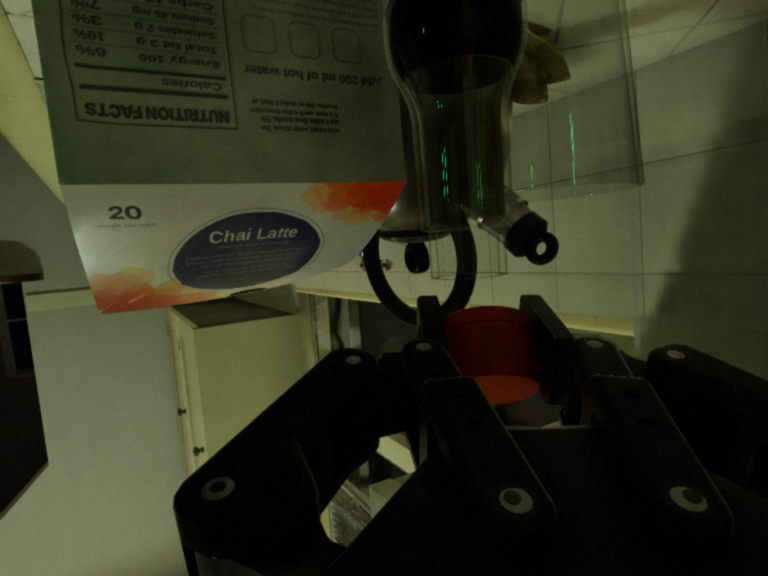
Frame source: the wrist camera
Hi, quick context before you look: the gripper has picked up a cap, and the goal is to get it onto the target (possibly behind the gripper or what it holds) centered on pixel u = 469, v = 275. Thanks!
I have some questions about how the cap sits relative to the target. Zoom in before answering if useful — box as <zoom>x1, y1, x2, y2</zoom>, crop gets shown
<zoom>370, 220, 580, 430</zoom>
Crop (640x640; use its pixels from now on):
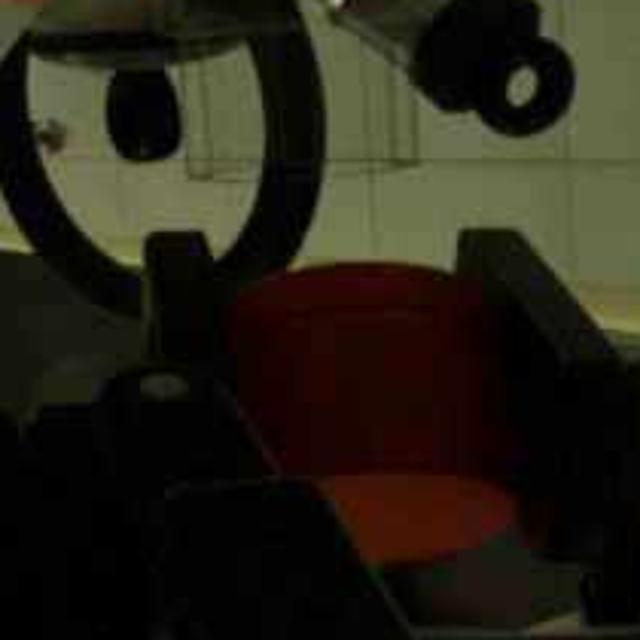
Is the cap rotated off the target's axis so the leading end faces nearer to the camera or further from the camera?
Further
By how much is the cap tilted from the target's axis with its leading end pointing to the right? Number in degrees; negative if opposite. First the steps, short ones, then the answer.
Leading end at (343, 325)
20 mm back along its center line: (364, 499)
If it were straight, that would be at (354, 501)
The difference has a component of 9.4 px to the right
At about 9.44 px/mm, that's 9.4 / 9.44 = 1.0 mm
Its rear end leans asin(1.0 / 20) = 3° that way, so its leading end points to the left
Answer: -3
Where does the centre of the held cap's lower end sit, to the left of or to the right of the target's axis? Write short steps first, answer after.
Leading end at (343, 325), target at (301, 170)
Gap along the axis ≈ 17.3 mm
Pushed straight on, it lands at (334, 171)
Its miss has a component of 32.4 px to the right
Scale that way ≈ 9.1 px/mm
Offset = 32.4 / 9.1 = 3.6 mm
Answer: Right
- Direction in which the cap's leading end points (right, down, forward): [-0.01, -0.86, 0.51]
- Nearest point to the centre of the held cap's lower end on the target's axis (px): (311, 319)
